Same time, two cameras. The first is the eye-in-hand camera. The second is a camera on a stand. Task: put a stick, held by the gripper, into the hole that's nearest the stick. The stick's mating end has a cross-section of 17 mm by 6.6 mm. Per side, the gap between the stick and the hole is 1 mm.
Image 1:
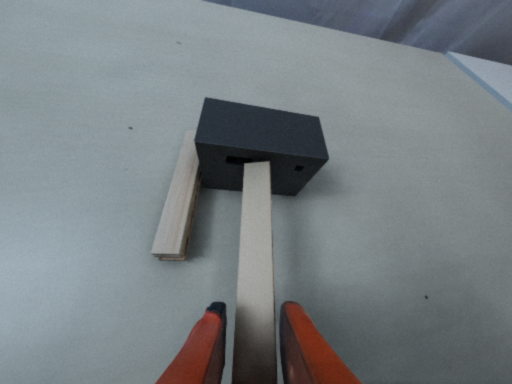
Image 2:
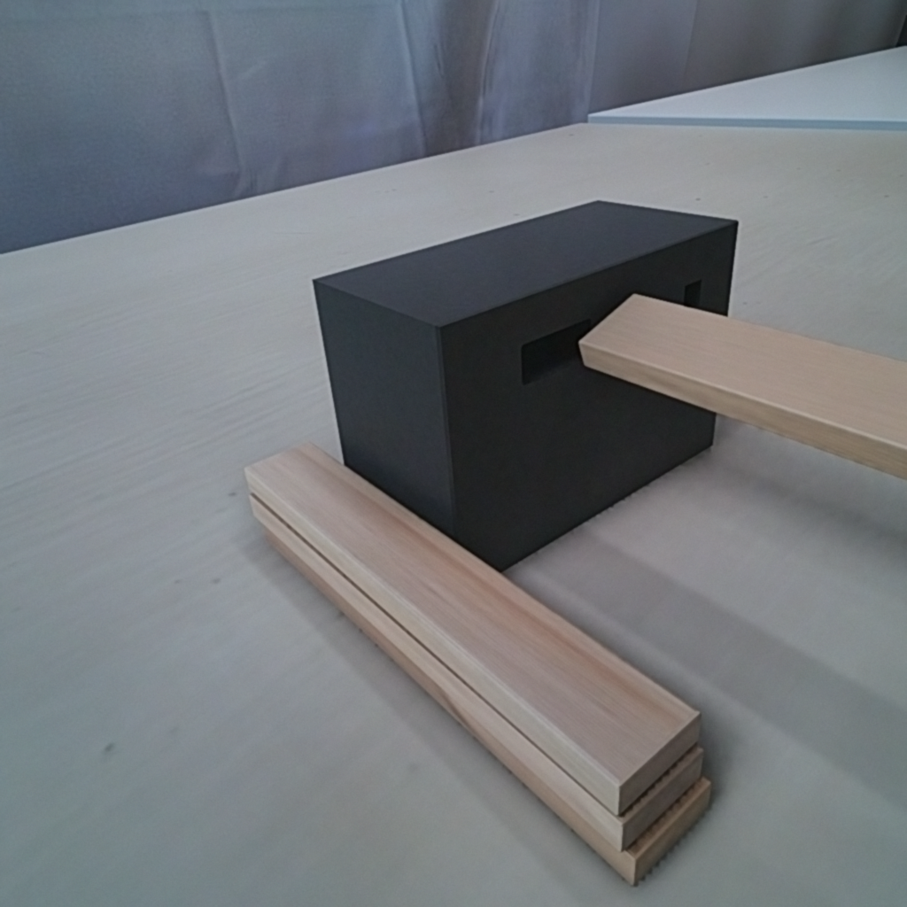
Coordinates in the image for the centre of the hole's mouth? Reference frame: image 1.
[239, 161]
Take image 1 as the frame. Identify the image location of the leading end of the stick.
[257, 164]
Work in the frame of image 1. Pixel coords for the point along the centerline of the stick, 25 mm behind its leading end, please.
[257, 198]
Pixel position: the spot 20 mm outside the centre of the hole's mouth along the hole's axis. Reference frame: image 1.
[238, 186]
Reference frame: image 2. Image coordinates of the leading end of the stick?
[608, 329]
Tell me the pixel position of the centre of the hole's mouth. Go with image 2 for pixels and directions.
[557, 352]
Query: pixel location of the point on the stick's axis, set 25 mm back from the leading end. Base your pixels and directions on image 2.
[719, 362]
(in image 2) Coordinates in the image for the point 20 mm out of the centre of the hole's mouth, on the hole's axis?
[640, 381]
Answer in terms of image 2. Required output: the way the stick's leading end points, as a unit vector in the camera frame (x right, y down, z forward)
[-0.62, -0.35, 0.70]
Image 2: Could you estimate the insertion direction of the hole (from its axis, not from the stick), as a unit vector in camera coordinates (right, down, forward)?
[-0.63, -0.35, 0.70]
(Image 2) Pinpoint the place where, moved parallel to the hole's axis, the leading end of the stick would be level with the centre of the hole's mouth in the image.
[598, 326]
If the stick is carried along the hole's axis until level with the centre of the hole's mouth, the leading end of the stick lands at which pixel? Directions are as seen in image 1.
[257, 161]
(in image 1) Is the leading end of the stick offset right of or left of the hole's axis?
Right
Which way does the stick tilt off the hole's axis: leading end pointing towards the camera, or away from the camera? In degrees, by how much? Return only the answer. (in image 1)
0°
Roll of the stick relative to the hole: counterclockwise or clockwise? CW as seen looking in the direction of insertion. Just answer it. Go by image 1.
Counterclockwise
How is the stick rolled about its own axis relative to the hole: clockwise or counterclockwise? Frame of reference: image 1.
Counterclockwise
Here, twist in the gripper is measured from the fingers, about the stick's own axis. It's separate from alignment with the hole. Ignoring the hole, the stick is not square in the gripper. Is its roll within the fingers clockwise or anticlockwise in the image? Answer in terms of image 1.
Anticlockwise
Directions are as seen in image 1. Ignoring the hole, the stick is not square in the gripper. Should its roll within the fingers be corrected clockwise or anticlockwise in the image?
Clockwise
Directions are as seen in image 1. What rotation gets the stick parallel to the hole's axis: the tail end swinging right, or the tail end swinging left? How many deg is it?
0°
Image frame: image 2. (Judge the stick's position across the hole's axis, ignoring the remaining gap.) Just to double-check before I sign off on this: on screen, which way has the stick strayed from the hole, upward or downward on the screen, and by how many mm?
Upward, 7.2 mm
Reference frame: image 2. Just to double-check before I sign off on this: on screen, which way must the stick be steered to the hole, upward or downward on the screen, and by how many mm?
Downward, 7.2 mm
